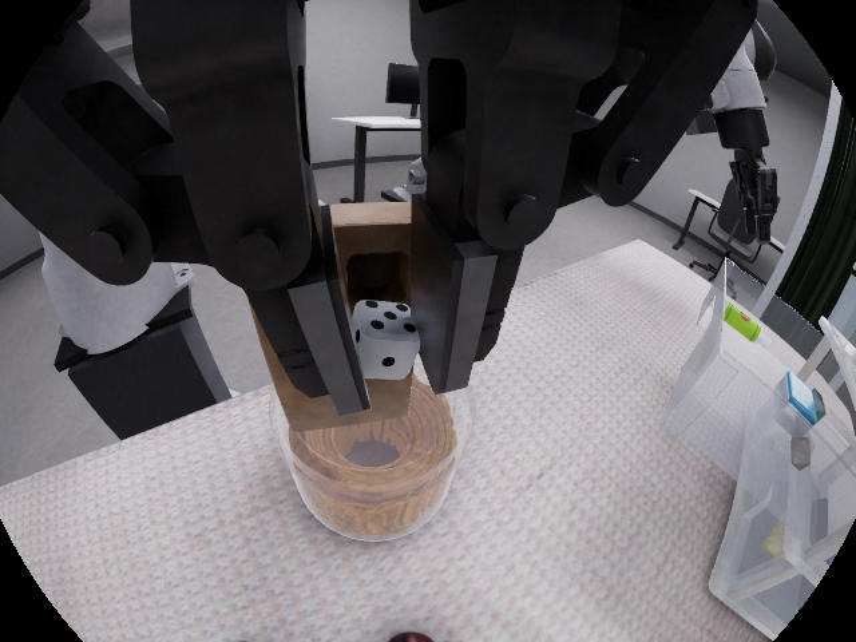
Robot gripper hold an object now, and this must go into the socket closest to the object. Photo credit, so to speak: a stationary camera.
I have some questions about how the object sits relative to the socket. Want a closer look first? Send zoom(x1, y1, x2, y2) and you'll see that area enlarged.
zoom(270, 210, 460, 400)
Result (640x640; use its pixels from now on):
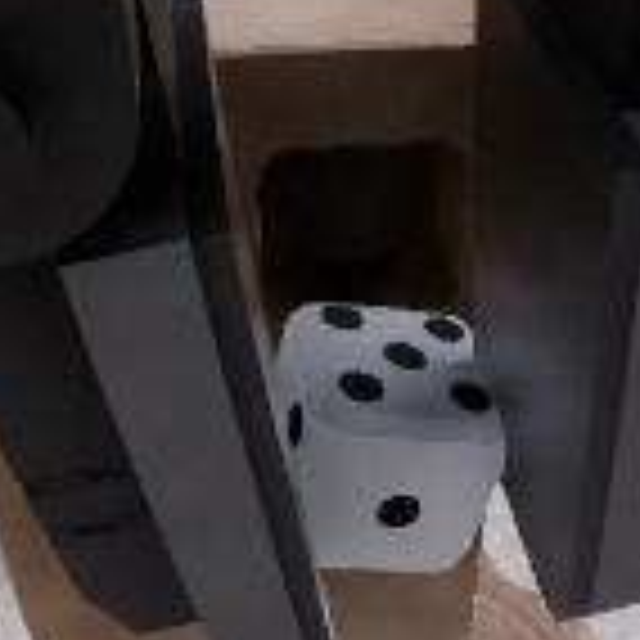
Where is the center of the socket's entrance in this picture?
(364, 237)
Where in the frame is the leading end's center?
(359, 373)
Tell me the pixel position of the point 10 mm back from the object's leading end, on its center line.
(383, 460)
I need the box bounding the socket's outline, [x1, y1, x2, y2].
[257, 138, 473, 331]
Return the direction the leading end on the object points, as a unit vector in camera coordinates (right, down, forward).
[-0.29, -0.62, 0.73]
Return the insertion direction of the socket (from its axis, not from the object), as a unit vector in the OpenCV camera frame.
[-0.29, -0.62, 0.72]
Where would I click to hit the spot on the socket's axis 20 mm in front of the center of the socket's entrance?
(420, 406)
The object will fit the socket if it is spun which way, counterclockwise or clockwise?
counterclockwise
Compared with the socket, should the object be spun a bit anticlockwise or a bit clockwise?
anticlockwise
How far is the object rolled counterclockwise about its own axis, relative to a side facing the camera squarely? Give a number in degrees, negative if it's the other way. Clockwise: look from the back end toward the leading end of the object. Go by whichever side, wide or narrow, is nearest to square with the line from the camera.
-27
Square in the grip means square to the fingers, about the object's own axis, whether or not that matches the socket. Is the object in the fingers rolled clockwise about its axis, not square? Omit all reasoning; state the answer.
Yes
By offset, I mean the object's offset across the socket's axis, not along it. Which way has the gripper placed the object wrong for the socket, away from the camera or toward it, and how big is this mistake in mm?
Away from the camera, 9 mm.
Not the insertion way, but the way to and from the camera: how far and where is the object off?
9 mm too far from the camera
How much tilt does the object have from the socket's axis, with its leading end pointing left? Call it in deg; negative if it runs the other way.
0
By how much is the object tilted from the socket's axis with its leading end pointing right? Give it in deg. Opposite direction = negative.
0
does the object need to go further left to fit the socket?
no
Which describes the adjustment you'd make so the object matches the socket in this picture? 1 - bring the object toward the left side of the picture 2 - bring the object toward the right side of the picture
2
